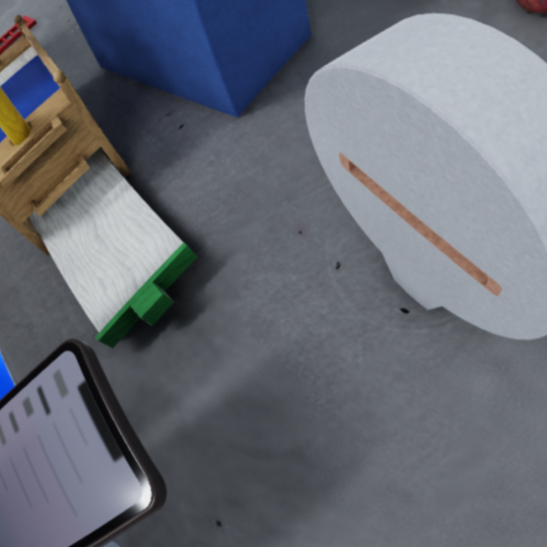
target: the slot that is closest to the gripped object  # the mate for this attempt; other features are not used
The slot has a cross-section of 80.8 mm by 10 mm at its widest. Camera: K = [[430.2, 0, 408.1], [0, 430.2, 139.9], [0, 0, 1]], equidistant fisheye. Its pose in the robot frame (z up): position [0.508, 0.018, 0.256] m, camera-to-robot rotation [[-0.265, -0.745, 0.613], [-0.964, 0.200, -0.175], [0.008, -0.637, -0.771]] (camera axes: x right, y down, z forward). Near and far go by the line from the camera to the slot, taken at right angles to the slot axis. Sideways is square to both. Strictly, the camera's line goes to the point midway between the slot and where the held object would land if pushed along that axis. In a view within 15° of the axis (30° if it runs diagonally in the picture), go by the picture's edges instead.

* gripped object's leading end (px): x=119, y=410
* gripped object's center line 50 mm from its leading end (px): x=52, y=463
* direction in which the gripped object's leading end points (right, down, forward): [0.71, -0.59, 0.38]
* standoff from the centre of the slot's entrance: 144.9 mm
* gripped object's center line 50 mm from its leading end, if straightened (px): x=46, y=466
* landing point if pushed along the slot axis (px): x=387, y=194

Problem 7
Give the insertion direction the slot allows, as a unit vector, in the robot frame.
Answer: [0.51, -0.86, 0.00]

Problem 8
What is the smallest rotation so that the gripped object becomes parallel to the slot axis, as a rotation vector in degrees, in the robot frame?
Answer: [4, 3, 2]

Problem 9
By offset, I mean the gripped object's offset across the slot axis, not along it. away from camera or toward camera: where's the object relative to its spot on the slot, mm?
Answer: away from camera, 2.1 mm

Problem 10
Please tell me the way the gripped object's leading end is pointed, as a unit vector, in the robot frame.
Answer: [0.48, -0.87, 0.09]

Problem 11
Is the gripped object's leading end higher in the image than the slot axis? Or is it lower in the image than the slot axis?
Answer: higher

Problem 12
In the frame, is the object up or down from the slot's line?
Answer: It's up from the line in the frame.

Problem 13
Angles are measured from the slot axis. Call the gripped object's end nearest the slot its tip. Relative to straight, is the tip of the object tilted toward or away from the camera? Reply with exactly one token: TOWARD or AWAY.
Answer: TOWARD

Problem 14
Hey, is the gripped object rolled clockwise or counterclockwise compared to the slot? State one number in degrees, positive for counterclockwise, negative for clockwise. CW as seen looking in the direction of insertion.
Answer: 0
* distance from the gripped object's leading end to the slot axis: 15.3 mm
